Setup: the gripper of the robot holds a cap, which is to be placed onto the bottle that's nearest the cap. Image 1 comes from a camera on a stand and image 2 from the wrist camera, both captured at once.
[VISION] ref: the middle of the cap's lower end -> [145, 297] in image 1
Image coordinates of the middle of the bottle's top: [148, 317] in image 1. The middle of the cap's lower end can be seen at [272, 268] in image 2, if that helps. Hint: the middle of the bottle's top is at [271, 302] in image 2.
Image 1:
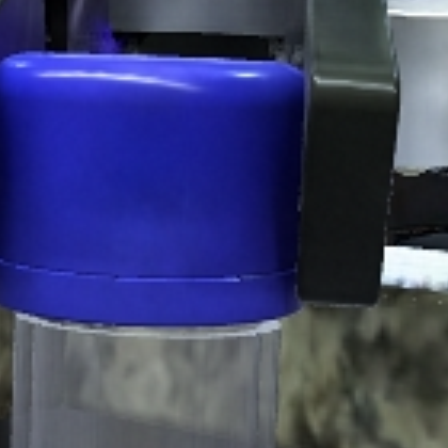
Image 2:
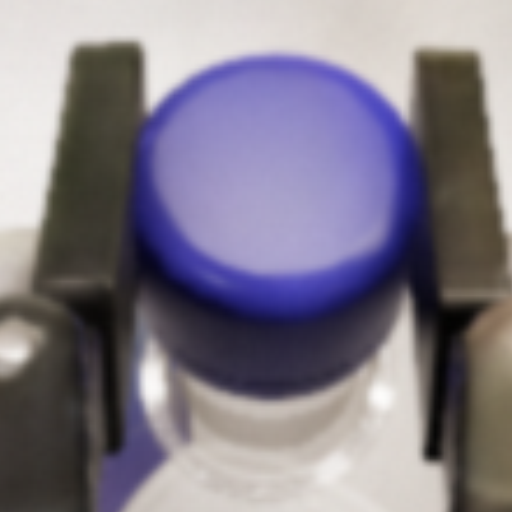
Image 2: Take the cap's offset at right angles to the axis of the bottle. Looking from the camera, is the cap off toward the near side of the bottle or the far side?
Far side
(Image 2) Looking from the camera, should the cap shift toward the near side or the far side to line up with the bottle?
Near side
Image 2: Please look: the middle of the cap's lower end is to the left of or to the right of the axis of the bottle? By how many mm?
0.1 mm right
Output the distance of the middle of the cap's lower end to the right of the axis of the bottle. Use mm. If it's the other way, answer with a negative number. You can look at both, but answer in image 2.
0.1
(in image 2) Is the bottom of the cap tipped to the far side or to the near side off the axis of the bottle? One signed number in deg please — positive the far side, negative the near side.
-3
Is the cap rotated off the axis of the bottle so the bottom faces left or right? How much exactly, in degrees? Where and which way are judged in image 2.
0 degrees
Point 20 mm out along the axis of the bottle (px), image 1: [158, 107]
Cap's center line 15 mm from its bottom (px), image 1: [151, 136]
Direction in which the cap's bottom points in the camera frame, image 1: [-0.04, 0.99, 0.13]
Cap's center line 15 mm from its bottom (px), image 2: [275, 201]
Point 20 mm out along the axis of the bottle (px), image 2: [272, 224]
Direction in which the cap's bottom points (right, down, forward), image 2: [-0.06, 0.65, 0.76]
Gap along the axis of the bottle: 2.3 mm
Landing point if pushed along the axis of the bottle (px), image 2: [272, 276]
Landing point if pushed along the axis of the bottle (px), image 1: [144, 321]
